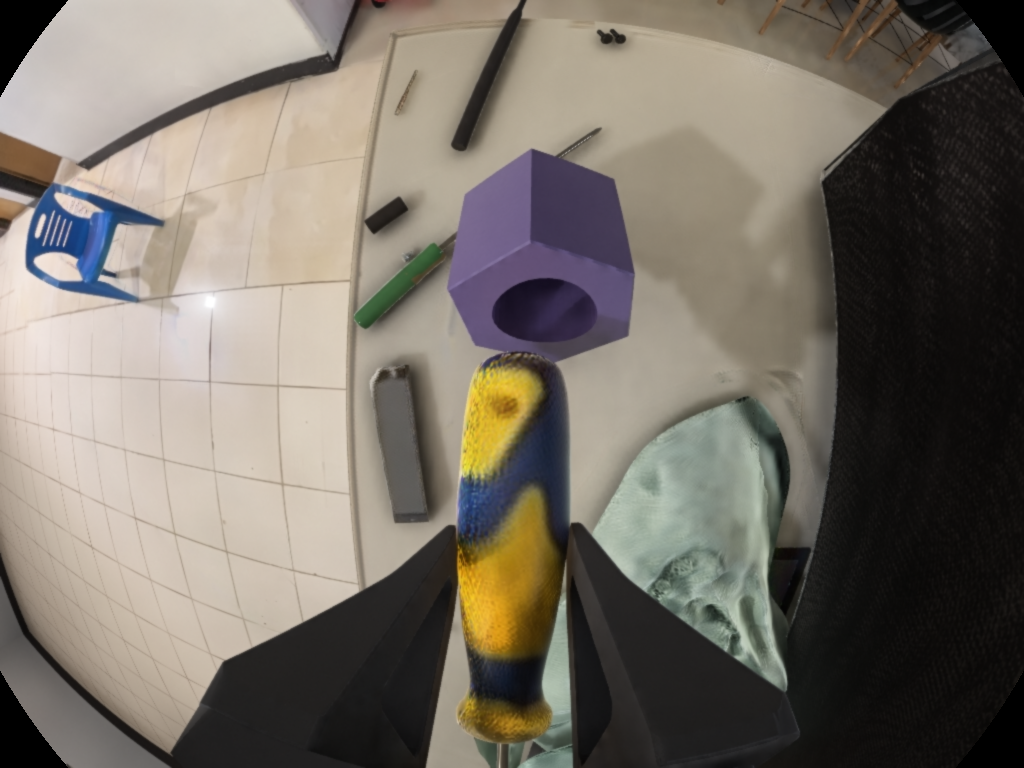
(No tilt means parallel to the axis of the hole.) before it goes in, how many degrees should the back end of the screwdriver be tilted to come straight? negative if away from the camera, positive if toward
+7°

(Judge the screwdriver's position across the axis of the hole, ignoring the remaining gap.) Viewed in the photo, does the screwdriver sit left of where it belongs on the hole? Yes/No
Yes

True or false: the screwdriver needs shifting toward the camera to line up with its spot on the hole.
True

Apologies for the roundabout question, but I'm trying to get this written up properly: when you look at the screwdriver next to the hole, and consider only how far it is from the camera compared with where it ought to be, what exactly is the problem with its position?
It's too far from the camera

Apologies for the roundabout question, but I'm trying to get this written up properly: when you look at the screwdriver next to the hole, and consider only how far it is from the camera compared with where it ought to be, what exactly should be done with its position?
Move it closer to the camera
